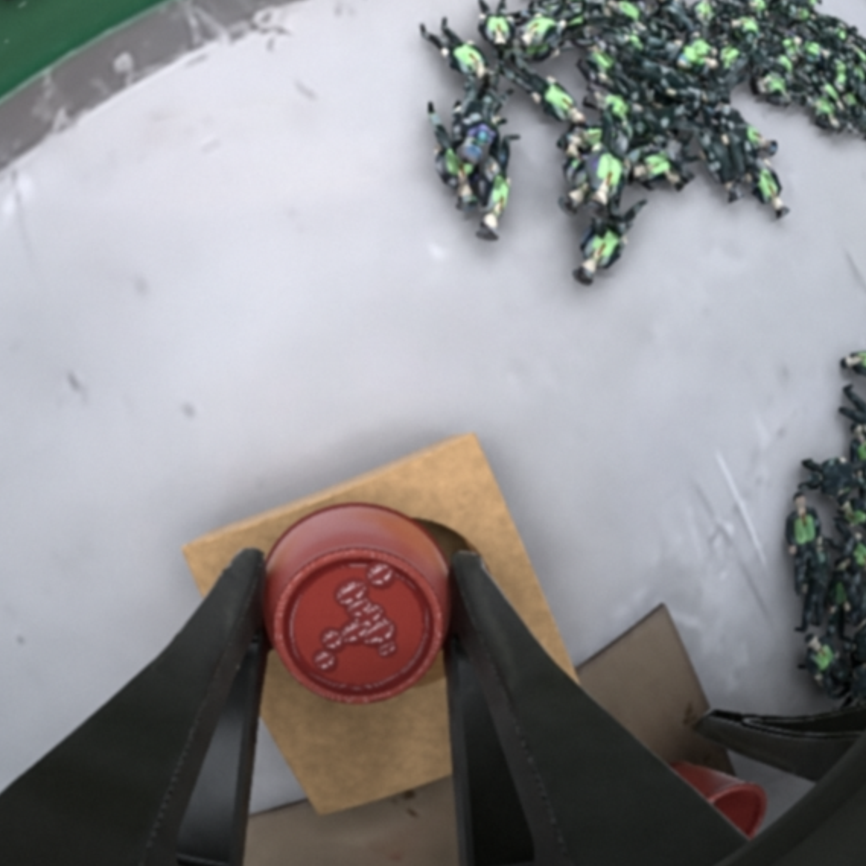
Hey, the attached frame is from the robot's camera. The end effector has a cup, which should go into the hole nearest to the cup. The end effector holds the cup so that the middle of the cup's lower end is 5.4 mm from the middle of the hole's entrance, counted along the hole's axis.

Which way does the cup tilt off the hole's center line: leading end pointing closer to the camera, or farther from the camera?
Farther
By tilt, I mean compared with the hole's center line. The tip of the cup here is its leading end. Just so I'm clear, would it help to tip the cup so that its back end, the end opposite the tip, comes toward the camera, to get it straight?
No
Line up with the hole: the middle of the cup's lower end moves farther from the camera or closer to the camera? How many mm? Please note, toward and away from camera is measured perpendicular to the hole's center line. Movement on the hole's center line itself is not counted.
6 mm farther
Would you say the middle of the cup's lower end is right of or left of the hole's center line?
Left
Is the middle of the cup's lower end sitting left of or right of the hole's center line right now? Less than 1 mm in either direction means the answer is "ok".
Left
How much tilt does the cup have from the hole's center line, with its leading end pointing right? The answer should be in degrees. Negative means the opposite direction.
-1.1
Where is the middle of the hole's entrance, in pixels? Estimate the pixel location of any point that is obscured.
(401, 607)
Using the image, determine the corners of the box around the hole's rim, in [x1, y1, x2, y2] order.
[306, 517, 494, 689]
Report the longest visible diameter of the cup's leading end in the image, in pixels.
193
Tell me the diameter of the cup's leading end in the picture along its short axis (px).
179
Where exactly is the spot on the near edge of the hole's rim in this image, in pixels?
(385, 518)
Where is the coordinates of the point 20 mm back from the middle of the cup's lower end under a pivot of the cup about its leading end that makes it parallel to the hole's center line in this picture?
(357, 626)
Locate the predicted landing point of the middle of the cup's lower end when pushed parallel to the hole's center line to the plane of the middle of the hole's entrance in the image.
(356, 588)
